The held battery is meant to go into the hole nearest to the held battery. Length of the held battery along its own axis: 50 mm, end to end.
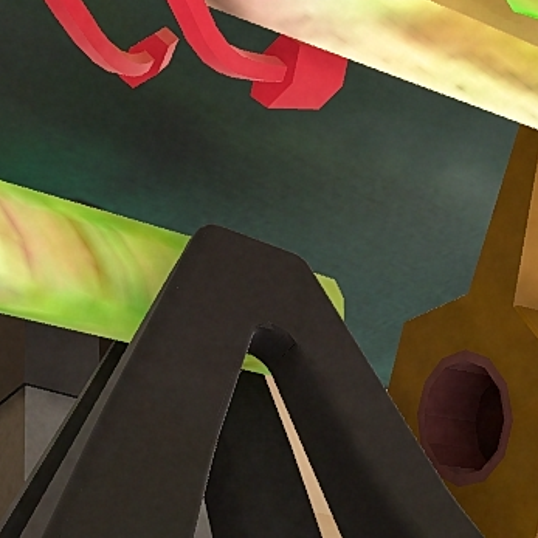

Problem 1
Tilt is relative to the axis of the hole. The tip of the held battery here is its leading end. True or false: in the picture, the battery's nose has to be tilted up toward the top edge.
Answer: True
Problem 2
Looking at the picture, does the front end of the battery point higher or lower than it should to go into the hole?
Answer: lower
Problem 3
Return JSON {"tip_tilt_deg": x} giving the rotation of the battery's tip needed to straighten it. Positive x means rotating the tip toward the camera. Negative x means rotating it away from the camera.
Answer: {"tip_tilt_deg": -2.3}
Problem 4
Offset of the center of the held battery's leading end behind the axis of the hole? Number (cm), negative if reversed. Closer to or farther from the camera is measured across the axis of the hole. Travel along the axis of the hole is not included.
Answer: 0.07
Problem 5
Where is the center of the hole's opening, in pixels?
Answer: (462, 416)
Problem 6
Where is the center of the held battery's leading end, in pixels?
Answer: (318, 329)
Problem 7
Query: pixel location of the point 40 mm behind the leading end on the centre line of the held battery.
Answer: (18, 250)
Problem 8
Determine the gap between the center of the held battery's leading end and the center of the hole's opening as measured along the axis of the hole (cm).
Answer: 2.54 cm
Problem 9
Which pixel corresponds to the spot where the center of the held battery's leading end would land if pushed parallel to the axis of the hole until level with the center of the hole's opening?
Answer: (465, 358)
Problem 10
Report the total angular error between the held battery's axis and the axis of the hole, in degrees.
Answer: 4.0°
